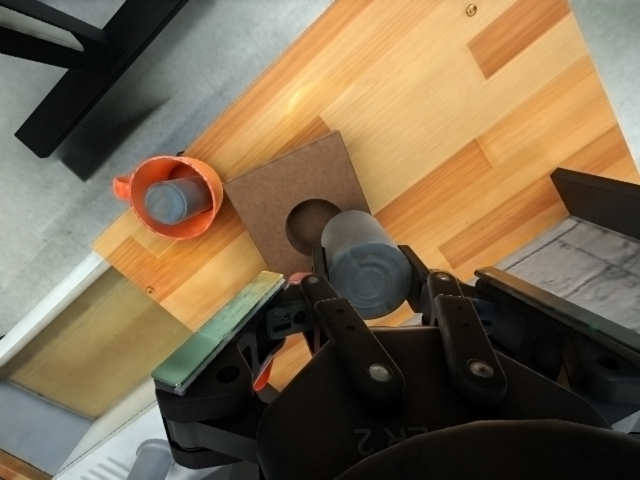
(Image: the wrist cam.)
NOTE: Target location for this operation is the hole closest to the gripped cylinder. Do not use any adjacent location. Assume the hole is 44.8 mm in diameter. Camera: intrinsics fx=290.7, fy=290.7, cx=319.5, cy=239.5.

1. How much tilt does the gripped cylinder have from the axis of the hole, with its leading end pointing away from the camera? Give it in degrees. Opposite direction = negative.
1
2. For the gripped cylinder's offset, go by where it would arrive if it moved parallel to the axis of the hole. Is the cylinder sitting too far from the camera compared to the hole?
Yes
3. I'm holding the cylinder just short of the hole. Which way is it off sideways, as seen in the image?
Right.
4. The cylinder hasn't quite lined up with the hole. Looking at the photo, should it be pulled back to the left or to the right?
It should be pulled back to the left.
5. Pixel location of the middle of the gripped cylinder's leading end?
(352, 240)
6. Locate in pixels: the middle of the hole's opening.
(316, 228)
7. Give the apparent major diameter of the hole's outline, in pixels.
61 px
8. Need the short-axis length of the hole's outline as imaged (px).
58 px
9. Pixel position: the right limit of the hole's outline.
(346, 223)
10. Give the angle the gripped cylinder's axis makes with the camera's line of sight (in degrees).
22 degrees
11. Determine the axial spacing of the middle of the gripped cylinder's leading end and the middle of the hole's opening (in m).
0.0123 m
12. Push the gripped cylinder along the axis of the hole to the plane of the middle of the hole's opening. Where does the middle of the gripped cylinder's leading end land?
(350, 234)
